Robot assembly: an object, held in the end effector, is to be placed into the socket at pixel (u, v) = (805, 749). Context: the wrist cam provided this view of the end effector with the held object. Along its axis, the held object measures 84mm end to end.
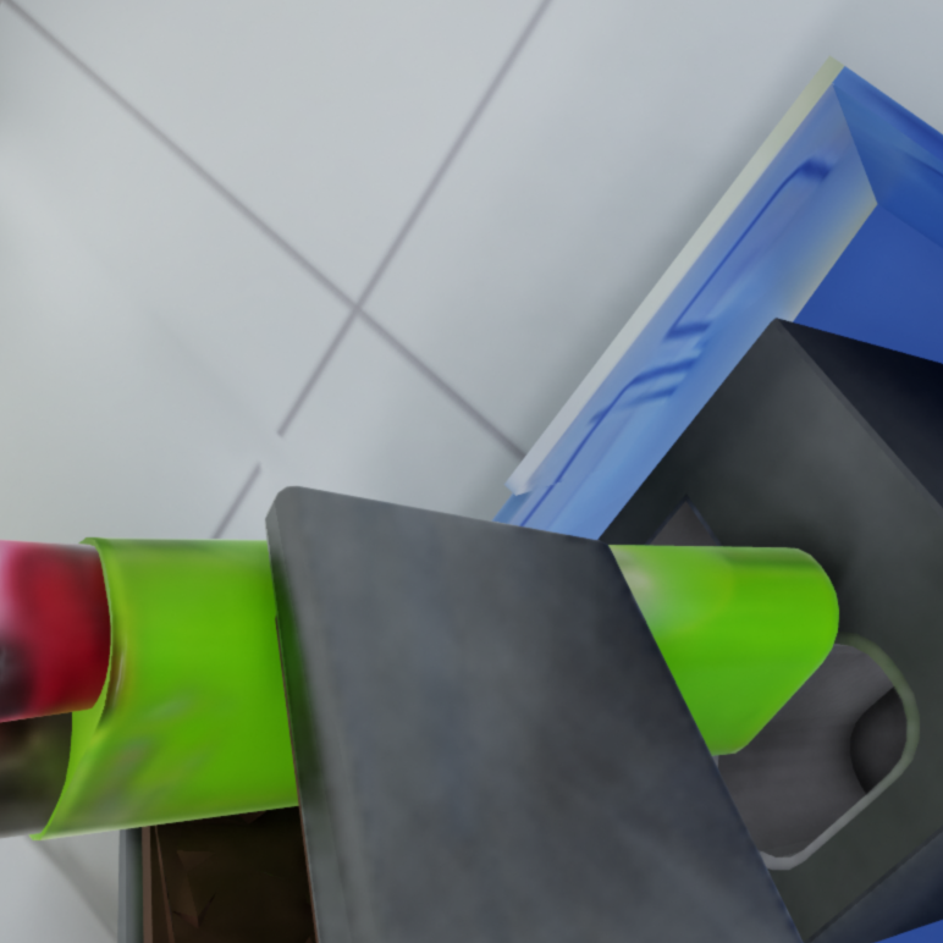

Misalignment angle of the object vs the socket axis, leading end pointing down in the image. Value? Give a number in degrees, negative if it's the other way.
0

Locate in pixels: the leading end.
[760, 647]

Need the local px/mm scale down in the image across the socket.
9.8

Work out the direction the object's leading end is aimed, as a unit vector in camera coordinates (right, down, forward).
[0.79, 0.11, 0.61]

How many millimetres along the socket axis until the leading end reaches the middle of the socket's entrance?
7.2 mm

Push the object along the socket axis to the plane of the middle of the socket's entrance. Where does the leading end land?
[801, 646]

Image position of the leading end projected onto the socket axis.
[764, 754]
